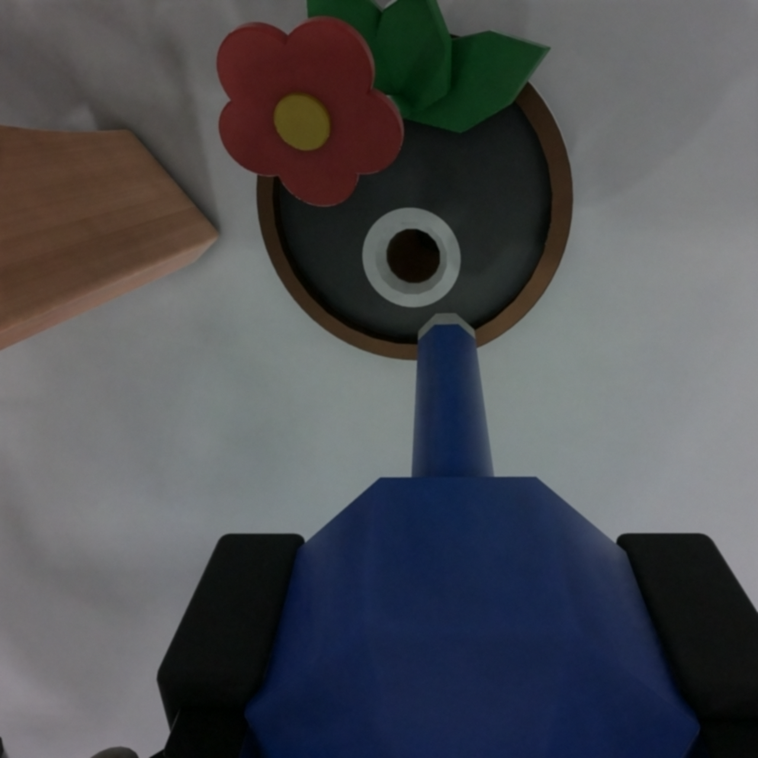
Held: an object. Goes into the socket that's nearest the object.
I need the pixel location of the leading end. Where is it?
(446, 334)

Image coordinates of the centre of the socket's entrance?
(410, 258)

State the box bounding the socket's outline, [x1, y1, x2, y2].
[377, 224, 444, 291]

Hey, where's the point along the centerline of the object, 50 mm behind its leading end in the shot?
(453, 505)

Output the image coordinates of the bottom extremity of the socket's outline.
(410, 292)

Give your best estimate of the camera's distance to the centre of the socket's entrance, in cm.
14.6 cm

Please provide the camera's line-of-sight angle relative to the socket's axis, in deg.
17°

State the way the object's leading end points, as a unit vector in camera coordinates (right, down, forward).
[0.07, -0.47, 0.88]

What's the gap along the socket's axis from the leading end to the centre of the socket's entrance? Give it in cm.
2.53 cm

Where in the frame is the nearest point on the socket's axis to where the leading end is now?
(382, 289)

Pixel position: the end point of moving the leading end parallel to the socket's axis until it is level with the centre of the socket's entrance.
(464, 297)

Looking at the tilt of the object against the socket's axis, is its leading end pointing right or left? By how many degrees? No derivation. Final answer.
left, 10°

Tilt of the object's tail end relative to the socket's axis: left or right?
right

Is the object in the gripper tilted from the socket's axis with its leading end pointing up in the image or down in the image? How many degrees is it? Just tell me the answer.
up, 4°

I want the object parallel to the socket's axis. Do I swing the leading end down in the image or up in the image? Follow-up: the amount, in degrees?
down, 4°

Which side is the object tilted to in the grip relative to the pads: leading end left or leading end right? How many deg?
0°

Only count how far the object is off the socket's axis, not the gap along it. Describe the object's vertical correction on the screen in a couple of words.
Move it up

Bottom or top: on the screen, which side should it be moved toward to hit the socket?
top

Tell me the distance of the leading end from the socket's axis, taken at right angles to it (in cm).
1.45 cm
